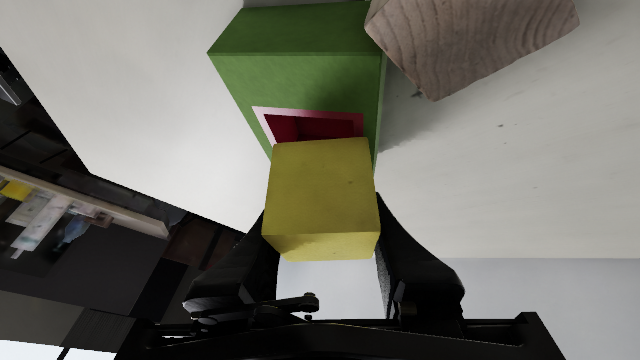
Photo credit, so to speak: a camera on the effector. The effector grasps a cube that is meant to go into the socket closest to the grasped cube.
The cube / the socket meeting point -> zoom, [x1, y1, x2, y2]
[200, 60, 450, 310]
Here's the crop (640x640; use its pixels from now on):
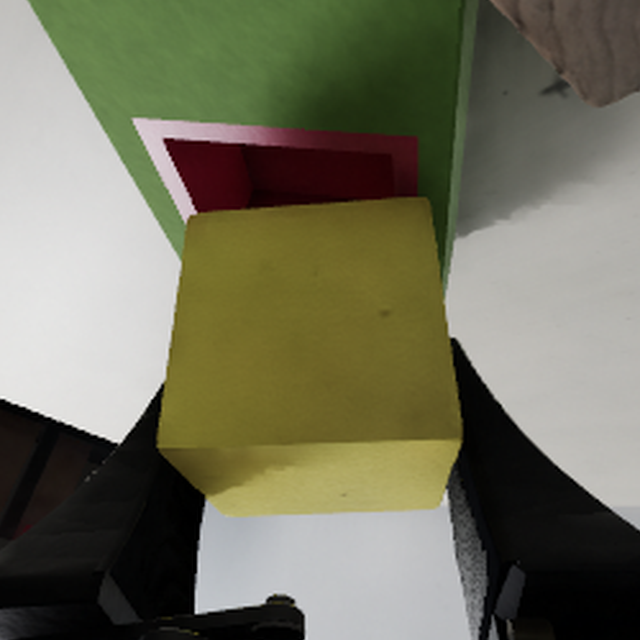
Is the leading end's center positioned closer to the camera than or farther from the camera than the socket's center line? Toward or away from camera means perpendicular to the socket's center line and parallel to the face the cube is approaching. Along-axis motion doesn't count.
Farther
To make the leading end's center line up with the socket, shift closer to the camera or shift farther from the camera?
Closer
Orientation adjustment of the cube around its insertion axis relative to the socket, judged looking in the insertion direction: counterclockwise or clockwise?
counterclockwise
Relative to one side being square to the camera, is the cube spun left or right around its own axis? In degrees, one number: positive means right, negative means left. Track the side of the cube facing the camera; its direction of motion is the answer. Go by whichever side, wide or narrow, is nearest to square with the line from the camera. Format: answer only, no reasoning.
-5
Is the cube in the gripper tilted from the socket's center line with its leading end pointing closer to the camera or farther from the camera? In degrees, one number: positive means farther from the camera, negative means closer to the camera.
6
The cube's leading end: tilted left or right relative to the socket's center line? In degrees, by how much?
Left, 13°
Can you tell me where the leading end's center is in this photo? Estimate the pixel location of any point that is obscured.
(316, 274)
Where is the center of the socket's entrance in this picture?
(291, 222)
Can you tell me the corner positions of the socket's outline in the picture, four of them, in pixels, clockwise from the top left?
(159, 137), (392, 153), (398, 291), (223, 268)
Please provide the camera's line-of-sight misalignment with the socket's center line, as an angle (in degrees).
55°
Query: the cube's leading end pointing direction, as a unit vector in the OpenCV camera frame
[0.00, -0.85, 0.53]
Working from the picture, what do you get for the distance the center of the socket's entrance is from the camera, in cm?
17.2 cm
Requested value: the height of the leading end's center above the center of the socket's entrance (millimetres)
11.6 mm
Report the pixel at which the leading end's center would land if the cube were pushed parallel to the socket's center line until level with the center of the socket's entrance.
(326, 241)
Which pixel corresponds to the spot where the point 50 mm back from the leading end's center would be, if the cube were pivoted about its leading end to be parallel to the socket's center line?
(269, 440)
